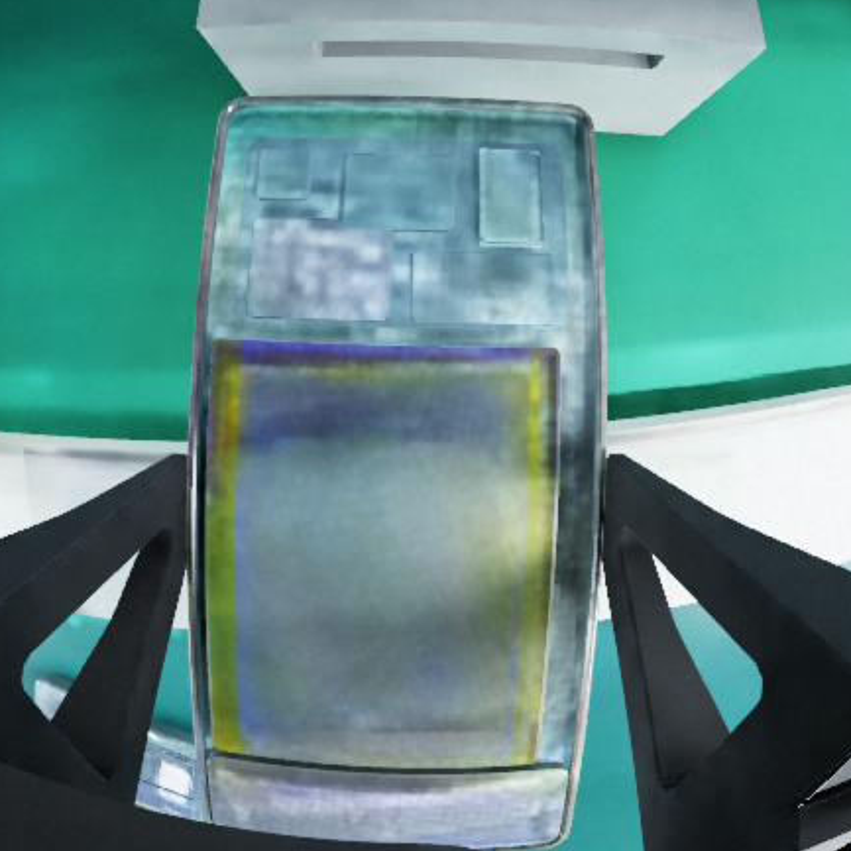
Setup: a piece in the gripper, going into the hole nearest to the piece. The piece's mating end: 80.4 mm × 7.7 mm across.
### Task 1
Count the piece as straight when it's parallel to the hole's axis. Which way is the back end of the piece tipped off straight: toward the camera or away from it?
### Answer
The back end is tipped toward the camera.
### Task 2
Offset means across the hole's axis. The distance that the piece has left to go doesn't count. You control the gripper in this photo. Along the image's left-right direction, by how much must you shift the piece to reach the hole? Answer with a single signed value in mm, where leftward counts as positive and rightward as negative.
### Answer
-19 mm
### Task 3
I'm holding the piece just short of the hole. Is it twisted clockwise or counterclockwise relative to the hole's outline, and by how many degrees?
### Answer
Clockwise, 2 degrees.
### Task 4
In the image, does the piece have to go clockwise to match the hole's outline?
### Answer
No.
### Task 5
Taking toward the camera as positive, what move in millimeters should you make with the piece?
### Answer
-4 mm
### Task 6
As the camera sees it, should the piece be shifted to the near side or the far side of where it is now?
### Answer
the far side
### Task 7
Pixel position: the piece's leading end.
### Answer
[407, 102]
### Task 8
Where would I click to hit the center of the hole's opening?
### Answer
[491, 50]
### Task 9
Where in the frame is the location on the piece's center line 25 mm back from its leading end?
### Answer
[403, 212]
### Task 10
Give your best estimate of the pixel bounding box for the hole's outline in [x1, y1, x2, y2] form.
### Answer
[310, 41, 665, 69]
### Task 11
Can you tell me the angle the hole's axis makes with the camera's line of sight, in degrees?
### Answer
64°
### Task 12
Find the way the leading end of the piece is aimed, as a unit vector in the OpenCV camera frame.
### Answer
[0.03, -0.97, 0.22]
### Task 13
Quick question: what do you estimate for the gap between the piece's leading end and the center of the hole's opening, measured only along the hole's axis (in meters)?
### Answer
0.015 m
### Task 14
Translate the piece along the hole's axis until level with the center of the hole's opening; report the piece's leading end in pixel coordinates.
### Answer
[408, 42]
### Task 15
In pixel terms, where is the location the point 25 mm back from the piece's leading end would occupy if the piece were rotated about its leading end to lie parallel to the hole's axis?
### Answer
[404, 216]
